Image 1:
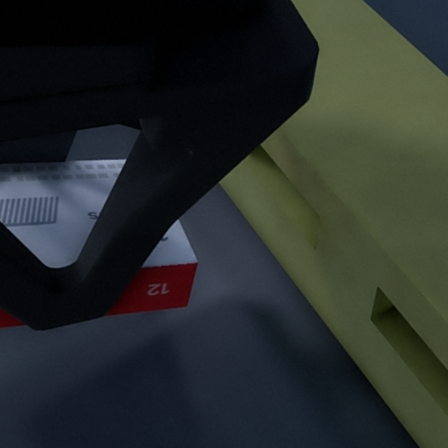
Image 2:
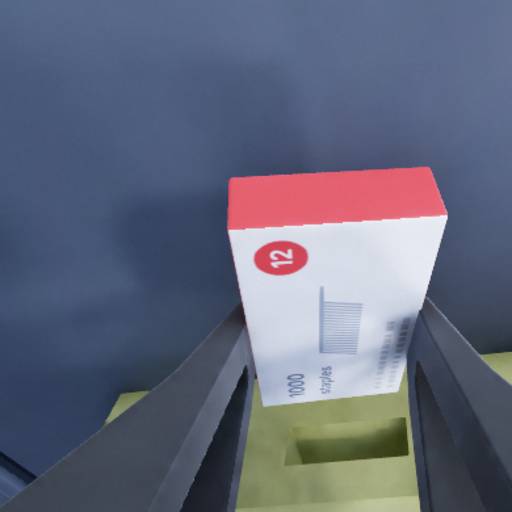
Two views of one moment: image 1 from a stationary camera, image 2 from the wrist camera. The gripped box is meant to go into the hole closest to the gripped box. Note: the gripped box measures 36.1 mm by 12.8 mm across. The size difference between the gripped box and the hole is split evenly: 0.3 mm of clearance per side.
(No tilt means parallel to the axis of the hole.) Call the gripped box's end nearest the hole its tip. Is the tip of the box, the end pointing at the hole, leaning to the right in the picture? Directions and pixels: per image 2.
No
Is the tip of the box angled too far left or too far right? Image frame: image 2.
Too far left
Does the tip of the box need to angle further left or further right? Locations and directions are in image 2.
Further right
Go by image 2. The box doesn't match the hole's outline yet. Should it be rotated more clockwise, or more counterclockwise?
It should be rotated more clockwise.
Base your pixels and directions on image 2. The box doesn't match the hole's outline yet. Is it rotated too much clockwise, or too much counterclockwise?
It's rotated too much counterclockwise.
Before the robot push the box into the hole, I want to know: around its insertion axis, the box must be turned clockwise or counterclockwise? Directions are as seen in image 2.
Clockwise
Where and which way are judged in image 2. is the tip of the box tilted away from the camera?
yes
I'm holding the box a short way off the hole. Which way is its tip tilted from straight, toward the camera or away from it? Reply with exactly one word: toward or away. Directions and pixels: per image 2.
away
